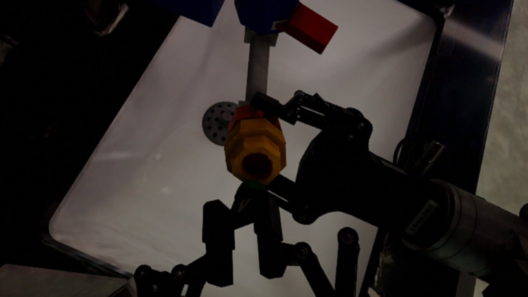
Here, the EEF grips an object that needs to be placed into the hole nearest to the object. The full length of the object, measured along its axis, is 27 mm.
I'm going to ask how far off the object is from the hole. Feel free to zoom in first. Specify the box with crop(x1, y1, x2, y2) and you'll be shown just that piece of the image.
crop(190, 130, 310, 250)
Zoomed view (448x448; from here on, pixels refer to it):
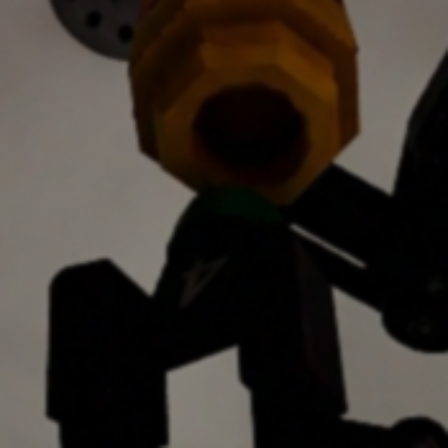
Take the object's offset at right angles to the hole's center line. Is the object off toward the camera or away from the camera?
away from the camera
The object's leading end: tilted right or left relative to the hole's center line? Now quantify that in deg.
9 deg right
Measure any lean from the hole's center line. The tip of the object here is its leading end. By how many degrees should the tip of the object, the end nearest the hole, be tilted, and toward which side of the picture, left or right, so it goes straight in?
9° to the left
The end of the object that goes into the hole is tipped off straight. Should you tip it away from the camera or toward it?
toward
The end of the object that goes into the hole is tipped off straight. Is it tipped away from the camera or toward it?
away
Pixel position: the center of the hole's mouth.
(247, 139)
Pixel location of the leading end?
(235, 229)
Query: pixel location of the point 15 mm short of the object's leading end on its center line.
(219, 282)
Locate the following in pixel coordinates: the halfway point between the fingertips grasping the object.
(194, 281)
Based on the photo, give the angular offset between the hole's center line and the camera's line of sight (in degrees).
29
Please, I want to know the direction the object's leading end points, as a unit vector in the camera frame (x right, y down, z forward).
[0.11, -0.33, 0.94]
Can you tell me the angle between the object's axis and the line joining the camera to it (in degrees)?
29
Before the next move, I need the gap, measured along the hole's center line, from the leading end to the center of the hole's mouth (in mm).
9
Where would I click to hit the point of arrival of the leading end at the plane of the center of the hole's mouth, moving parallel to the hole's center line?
(234, 194)
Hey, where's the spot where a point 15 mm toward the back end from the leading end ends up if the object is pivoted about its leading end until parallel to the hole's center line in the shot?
(236, 293)
